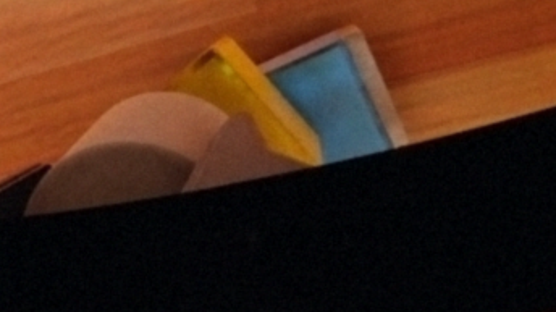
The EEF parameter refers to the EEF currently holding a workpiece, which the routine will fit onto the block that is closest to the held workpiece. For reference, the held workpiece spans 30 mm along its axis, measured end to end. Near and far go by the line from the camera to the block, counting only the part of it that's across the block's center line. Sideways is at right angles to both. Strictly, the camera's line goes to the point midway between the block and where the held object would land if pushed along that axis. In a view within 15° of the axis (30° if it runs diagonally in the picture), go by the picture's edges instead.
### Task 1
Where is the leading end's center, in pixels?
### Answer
(167, 179)
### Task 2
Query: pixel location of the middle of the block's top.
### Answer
(203, 164)
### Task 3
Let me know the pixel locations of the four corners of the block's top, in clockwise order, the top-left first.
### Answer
(87, 154), (211, 44), (326, 174), (194, 277)
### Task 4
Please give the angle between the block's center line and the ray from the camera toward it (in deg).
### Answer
15 deg
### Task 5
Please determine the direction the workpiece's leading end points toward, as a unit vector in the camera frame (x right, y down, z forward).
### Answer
[0.22, -0.24, 0.95]
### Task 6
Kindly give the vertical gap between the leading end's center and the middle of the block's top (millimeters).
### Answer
13.4 mm
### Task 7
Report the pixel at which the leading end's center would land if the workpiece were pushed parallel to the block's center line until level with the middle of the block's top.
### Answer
(180, 160)
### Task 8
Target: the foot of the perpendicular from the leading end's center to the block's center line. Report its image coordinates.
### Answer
(192, 183)
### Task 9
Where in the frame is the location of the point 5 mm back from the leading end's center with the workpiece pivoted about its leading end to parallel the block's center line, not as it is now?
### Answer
(162, 187)
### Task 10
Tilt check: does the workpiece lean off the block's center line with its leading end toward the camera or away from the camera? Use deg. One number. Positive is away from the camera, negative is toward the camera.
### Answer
-3
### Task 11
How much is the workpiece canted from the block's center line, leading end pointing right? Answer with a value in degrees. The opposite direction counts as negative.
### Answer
-3
